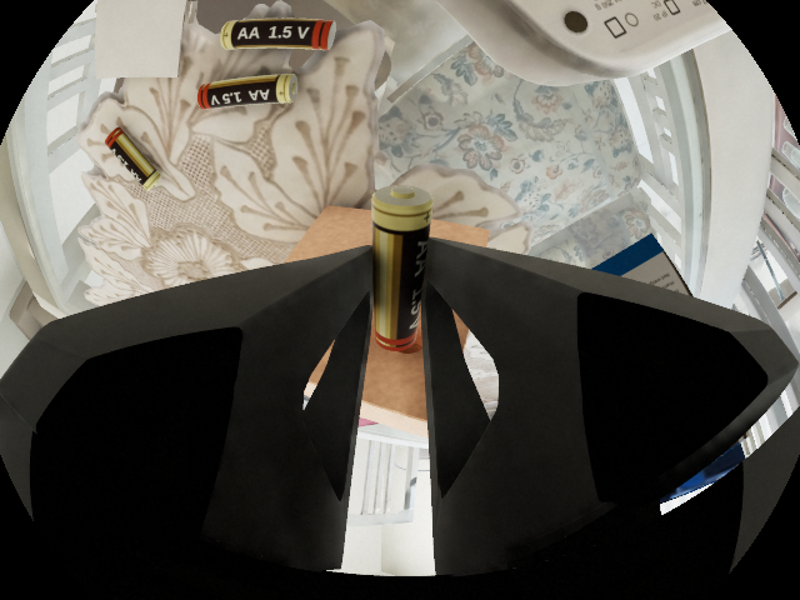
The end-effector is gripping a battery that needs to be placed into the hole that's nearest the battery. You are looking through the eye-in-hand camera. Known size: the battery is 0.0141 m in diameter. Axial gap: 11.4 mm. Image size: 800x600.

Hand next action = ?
Tilt the battery's tail end 9 degrees to the left and 11 degrees toward the viewer, pivoting on its leading end. Shift the battery 4.7 mm to the right and 6.3 mm away from the viewer. Then slide it straight in.
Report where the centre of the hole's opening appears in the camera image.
(408, 334)
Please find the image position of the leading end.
(395, 336)
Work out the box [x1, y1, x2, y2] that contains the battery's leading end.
[373, 320, 416, 352]
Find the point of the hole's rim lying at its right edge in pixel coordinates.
(429, 331)
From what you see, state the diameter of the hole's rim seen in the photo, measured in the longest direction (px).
43
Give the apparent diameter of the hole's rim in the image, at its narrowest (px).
37
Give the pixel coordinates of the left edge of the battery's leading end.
(373, 337)
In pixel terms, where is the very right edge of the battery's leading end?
(416, 335)
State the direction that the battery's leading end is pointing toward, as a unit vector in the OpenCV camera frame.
[-0.05, 0.74, 0.67]
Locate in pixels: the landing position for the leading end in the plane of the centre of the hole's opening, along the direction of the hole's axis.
(397, 351)
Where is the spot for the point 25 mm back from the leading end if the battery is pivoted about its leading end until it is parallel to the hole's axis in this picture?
(386, 289)
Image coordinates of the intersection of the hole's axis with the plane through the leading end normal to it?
(406, 318)
